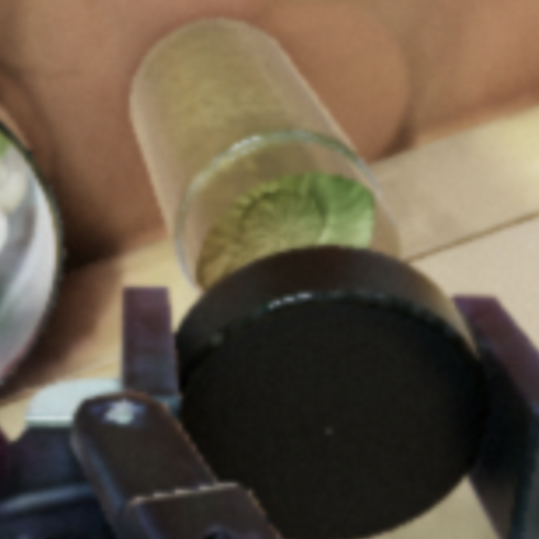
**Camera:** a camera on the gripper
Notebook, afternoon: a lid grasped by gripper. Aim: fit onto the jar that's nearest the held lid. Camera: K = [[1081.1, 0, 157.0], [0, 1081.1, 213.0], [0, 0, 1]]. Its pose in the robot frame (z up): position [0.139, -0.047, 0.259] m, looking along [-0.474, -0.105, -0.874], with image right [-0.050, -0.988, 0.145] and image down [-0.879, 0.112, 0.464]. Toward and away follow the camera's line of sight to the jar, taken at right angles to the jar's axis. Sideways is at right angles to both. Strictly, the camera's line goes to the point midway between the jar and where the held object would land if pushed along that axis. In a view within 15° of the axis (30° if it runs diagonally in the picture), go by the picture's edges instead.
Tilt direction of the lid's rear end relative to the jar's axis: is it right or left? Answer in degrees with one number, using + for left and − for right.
7
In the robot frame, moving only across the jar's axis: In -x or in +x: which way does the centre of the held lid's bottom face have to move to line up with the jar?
-x
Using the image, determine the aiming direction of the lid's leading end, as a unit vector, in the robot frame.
[0.00, -0.13, -0.99]
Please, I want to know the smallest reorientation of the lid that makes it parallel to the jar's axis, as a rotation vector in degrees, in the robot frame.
[7, 0, 0]
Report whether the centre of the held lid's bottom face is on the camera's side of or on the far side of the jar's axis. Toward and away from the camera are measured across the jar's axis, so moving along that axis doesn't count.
Camera's side
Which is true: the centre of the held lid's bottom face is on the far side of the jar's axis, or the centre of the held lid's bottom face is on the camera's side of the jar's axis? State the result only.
Camera's side
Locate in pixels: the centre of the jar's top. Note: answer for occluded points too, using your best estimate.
[282, 234]
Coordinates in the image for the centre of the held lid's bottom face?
[315, 375]
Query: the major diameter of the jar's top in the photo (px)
187
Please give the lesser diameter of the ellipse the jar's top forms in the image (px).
156
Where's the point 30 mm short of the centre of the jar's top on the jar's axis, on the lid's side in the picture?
[324, 316]
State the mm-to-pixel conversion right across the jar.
5.0
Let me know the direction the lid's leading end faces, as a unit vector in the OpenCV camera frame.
[-0.02, -0.48, 0.88]
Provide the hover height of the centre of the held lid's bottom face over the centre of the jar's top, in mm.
58.8
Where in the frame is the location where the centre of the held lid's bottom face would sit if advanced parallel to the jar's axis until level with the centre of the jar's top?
[233, 196]
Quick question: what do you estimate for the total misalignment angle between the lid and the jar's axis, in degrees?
7
